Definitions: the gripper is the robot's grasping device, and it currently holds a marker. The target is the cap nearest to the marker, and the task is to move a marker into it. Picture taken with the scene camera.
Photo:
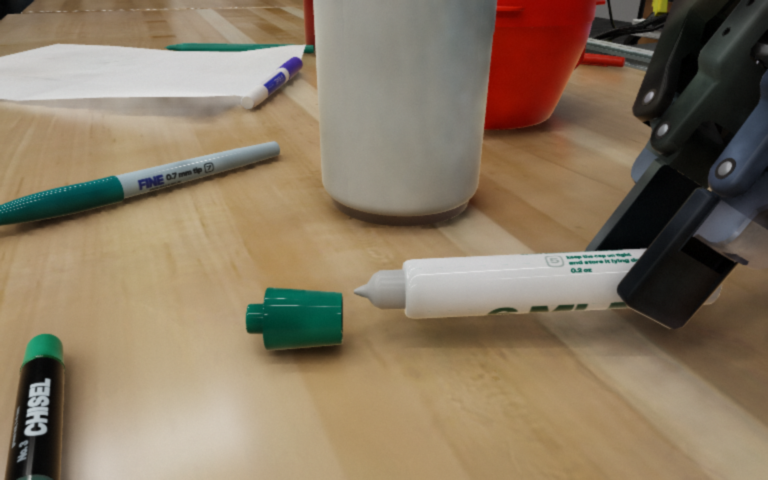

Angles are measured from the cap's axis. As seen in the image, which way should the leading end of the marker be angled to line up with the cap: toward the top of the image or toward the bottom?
top
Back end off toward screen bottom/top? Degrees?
Toward screen top, 2°
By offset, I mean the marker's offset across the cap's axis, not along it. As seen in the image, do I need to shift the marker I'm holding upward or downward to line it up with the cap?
downward
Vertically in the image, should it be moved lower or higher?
Lower
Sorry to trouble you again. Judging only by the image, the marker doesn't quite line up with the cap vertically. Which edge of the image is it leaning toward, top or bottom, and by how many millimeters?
Top, 7.8 mm
